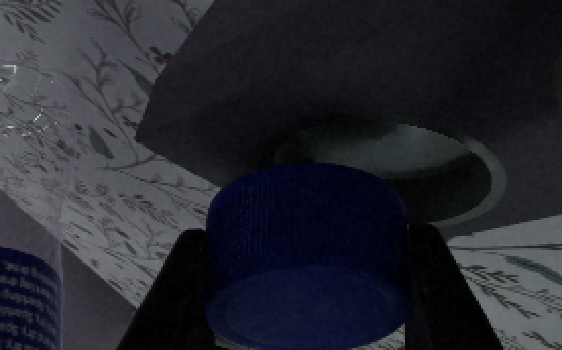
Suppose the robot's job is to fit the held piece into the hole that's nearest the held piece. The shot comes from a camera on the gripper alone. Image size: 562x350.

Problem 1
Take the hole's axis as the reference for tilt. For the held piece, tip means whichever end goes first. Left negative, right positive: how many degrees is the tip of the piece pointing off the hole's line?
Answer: -8°
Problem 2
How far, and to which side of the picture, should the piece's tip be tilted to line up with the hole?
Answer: 8° to the right
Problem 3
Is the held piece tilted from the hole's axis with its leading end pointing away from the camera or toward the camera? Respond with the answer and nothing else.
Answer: away
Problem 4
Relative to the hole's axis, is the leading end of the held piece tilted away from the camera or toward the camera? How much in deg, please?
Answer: away, 6°
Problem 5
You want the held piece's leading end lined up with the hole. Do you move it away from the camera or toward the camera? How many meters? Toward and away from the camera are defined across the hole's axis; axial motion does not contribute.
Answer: toward, 0.0004 m
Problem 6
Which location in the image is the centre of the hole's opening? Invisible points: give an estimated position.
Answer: (379, 177)
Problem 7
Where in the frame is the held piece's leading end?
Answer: (306, 218)
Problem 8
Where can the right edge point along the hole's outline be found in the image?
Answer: (490, 190)
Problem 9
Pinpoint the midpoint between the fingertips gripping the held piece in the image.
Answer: (309, 266)
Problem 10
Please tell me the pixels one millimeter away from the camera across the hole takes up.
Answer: 2.9
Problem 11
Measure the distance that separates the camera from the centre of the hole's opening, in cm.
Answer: 10.7 cm
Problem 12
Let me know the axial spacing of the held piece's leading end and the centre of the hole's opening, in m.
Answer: 0.0071 m
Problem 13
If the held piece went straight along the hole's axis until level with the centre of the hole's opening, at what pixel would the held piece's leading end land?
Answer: (311, 171)
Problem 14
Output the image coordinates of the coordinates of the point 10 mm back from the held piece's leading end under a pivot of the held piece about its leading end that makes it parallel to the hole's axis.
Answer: (297, 296)
